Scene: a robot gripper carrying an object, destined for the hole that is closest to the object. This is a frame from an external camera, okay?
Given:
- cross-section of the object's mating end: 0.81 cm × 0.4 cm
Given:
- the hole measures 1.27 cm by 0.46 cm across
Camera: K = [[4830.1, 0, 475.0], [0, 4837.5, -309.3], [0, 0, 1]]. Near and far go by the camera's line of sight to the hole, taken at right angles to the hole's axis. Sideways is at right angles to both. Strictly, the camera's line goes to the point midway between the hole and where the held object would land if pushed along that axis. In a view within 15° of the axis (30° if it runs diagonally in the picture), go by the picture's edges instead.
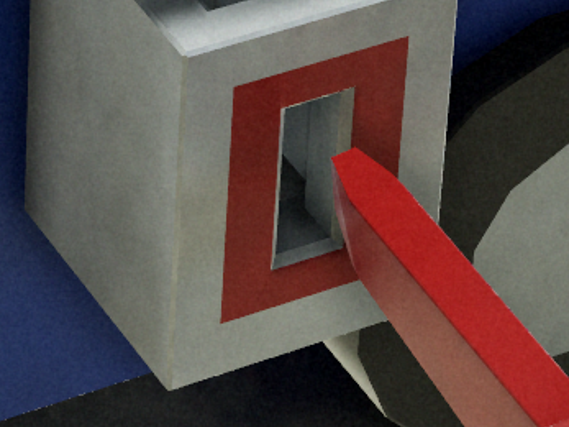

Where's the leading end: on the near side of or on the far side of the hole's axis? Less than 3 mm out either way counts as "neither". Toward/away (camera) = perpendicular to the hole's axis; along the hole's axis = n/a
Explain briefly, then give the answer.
Leading end at (344, 179), hole at (313, 178)
Gap along the axis ≈ 3.8 mm
Pushed straight in, it lands at (318, 148)
Its miss has a component of 19.5 px to the near side
Scale that way ≈ 9.51 px/mm
Offset = 19.5 / 9.51 = 2.1 mm
Answer: neither
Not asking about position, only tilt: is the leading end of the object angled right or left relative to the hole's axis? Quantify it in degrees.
right, 3 degrees
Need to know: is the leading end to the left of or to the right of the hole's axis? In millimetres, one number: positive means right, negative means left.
1.6
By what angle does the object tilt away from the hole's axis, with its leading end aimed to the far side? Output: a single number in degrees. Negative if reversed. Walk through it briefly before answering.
If it were straight, the object would be seen about 48° from end-on
It's seen about 51° from end-on
Its back end leans 51 - 48 = 3° to the far side, so its leading end points to the near side
Answer: -3
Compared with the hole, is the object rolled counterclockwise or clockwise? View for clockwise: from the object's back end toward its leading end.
counterclockwise
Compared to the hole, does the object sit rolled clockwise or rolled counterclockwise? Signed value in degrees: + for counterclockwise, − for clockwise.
11
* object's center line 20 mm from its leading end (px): (480, 367)
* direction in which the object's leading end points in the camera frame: [-0.48, -0.56, 0.67]
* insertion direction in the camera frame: [-0.50, -0.50, 0.71]
